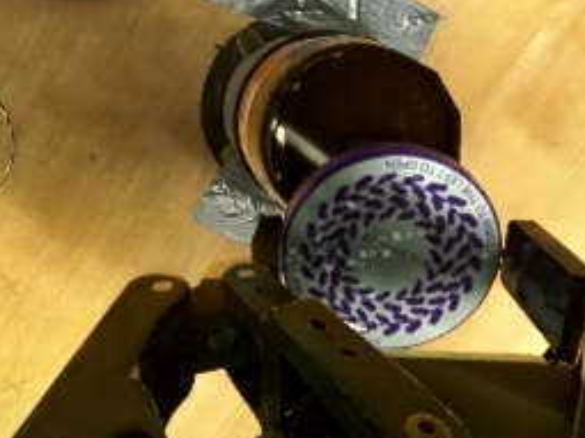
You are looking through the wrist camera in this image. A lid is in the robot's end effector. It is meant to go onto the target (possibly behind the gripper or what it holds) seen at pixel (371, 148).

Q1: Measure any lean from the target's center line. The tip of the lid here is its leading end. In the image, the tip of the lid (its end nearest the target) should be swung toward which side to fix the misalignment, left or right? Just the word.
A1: left

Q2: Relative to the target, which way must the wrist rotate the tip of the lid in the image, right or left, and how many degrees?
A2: Left, 9 degrees

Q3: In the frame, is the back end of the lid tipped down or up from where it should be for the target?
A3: down

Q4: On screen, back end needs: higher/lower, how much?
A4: Higher, 4°

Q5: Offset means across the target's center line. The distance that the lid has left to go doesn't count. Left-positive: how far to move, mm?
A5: 3.7 mm

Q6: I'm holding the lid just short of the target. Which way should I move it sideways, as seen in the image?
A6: Left.

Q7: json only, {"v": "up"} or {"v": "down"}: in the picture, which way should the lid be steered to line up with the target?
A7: {"v": "up"}

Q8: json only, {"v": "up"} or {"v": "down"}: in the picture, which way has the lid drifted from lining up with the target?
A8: {"v": "down"}

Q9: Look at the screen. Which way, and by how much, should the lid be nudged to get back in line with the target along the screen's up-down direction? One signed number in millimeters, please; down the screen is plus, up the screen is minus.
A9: -29.8 mm
